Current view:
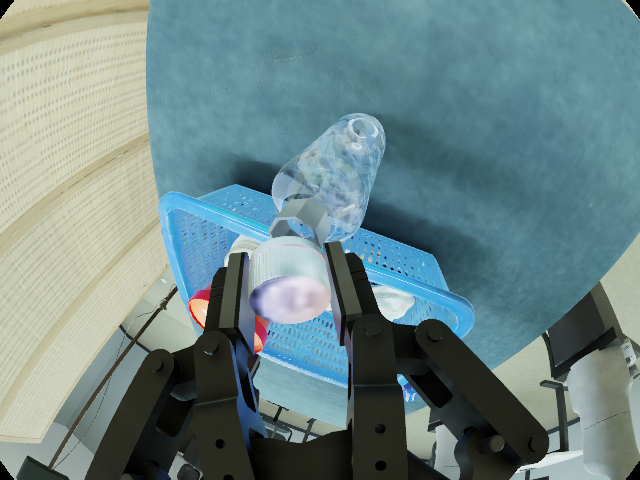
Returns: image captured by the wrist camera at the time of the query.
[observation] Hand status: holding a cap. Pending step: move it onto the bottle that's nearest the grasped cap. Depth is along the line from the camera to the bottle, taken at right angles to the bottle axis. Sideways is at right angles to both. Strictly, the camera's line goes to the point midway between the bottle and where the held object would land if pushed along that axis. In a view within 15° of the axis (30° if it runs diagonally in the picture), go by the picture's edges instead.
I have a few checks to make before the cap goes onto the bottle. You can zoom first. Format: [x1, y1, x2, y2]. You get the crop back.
[220, 160, 380, 320]
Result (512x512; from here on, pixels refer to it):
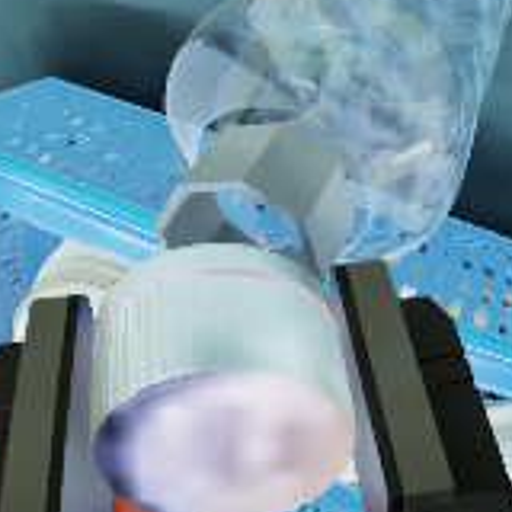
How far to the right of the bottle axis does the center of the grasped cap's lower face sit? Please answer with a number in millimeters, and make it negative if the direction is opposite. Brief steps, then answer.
Leading end at [216, 336], bottle at [235, 255]
Gap along the axis ≈ 16.0 mm
Pushed straight on, it lands at [258, 263]
Its miss has a component of 23.9 px right
Scale that way ≈ 6.87 px/mm
Offset = 23.9 / 6.87 = 3.5 mm
Final answer: +3.5
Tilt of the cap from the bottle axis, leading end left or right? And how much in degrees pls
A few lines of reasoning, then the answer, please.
Leading end at [216, 336]
20 mm back along its center line: [224, 459]
If it were straight, that would be at [151, 448]
The difference has a component of 68.1 px right
At about 8.56 px/mm, that's 68.1 / 8.56 = 8.0 mm
Its rear end leans asin(8.0 / 20) = 24° that way, so its leading end points left
Final answer: 24 degrees left
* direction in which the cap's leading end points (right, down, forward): [-0.13, -0.65, 0.75]
